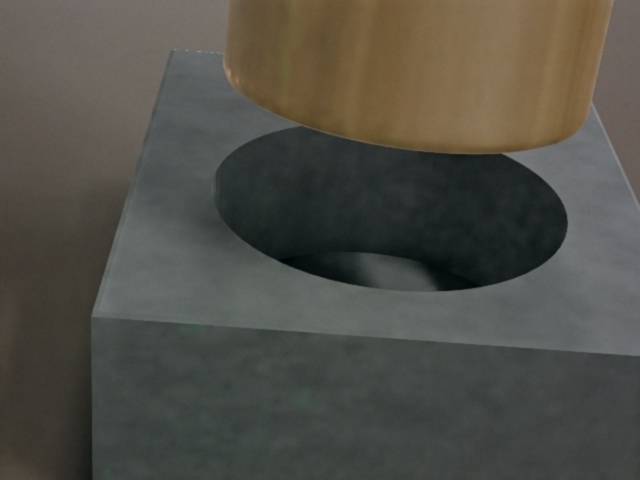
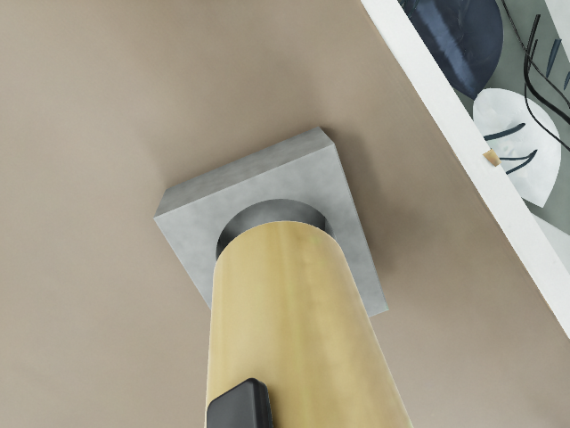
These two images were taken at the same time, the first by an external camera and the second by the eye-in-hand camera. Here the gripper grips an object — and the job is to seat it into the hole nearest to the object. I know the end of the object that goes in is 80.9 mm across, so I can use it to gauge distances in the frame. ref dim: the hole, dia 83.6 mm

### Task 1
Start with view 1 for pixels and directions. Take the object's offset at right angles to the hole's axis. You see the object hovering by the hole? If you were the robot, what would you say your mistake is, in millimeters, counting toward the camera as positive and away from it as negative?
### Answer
+4 mm
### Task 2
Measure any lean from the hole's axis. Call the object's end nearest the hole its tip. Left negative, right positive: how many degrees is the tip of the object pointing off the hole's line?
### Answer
-2°
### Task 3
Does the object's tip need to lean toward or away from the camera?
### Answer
It needs to lean away from the camera.
